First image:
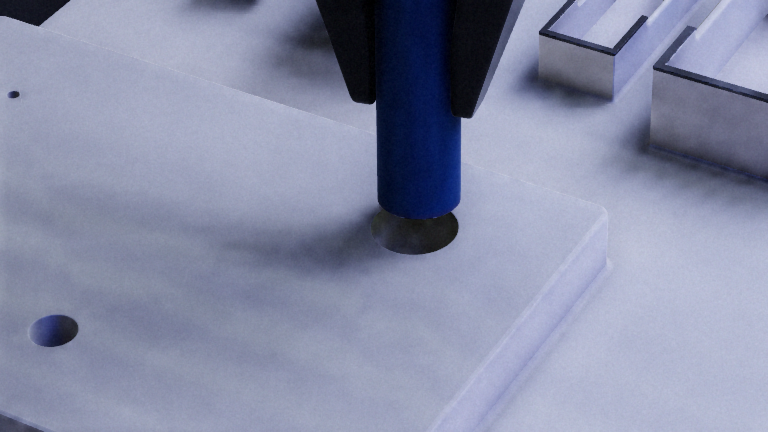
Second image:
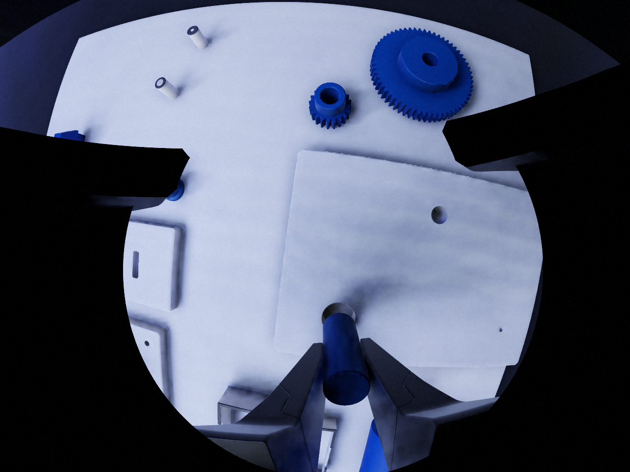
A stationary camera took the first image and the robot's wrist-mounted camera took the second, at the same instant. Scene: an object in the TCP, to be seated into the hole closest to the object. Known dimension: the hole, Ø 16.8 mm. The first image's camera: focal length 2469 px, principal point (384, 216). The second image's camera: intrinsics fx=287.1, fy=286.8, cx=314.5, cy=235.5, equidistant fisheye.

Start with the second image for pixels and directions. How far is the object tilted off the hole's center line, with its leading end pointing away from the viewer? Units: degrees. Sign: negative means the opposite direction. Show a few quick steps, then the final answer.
If it were straight, the object would be seen about 20° from end-on
It's seen about 27° from end-on
Its back end leans 27 - 20 = 7° away from the viewer, so its leading end points toward the viewer
Answer: -7
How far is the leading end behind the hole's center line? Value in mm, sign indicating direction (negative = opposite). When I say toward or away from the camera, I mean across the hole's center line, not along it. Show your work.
The second image: leading end at (339, 327), hole at (338, 318)
The first image: leading end at (419, 199), hole at (414, 226)
Let g be the gap along the axis, d the offset away from the second image's camera, and s the offset to the right in the second image
s ≈ -0.1 mm
In the second image it looks 4.4 mm out along the axis: 0.32 g + 0.95 d = 4.4
In the first image it looks 5.3 mm out along the axis: 0.79 g + 0.59 d + 0.18 s = 5.3
Solving: g = 4.4 mm, d = 3.2 mm
Answer: 3.2
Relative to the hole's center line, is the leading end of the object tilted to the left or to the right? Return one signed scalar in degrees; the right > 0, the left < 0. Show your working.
Leading end at (339, 327)
30 mm back along its center line: (343, 360)
If it were straight, that would be at (341, 353)
The difference has a component of 1.3 px to the right
At about 2.55 px/mm, that's 1.3 / 2.55 = 0.5 mm
Its back end leans asin(0.5 / 30) = 1° that way, so its leading end points to the left
Answer: -1
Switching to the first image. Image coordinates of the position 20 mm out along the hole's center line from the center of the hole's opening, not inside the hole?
(412, 143)
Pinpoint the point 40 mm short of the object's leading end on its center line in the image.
(418, 14)
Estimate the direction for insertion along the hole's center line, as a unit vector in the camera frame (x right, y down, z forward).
[0.03, 0.79, 0.61]
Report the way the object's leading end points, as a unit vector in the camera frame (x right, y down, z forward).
[0.01, 0.85, 0.52]
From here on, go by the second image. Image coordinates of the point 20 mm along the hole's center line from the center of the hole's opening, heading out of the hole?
(339, 332)
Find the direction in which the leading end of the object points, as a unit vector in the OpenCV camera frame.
[0.02, -0.14, 0.99]
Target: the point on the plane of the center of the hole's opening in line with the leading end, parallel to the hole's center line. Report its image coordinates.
(338, 324)
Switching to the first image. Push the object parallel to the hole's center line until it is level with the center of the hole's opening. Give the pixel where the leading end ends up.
(419, 217)
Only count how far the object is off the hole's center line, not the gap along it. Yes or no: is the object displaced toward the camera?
No
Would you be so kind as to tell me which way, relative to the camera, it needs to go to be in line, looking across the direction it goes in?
Toward the camera
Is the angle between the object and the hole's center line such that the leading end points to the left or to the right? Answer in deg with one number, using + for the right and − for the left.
-1
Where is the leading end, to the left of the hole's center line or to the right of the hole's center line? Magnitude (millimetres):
right, 1.0 mm
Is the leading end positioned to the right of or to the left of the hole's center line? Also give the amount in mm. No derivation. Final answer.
right, 1.0 mm
